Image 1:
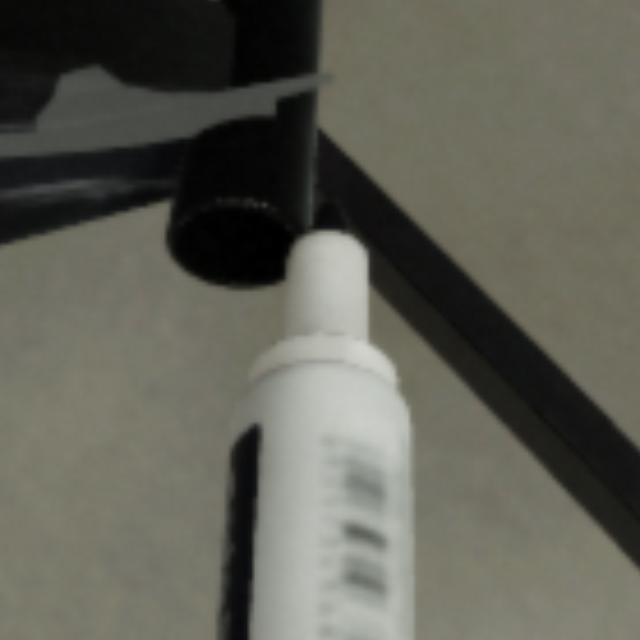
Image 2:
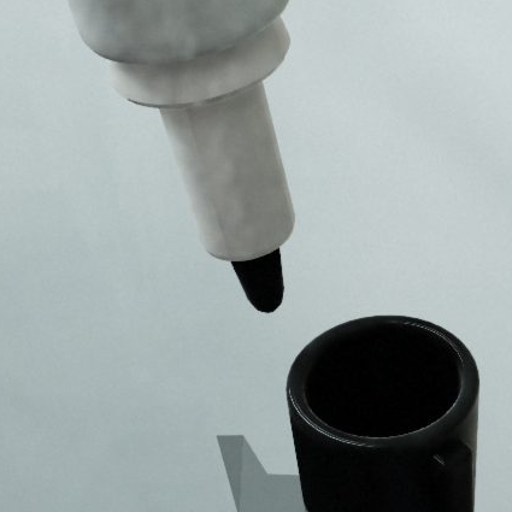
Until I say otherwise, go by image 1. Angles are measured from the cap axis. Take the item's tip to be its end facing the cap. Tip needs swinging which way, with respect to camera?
Toward the camera.
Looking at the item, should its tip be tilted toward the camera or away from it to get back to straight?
toward
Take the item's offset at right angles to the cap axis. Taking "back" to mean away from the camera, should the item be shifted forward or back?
back
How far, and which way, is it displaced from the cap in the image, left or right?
8.4 mm right
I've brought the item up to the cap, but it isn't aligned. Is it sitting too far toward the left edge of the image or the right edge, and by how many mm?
The right edge, 8.4 mm
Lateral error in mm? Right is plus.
8.4 mm
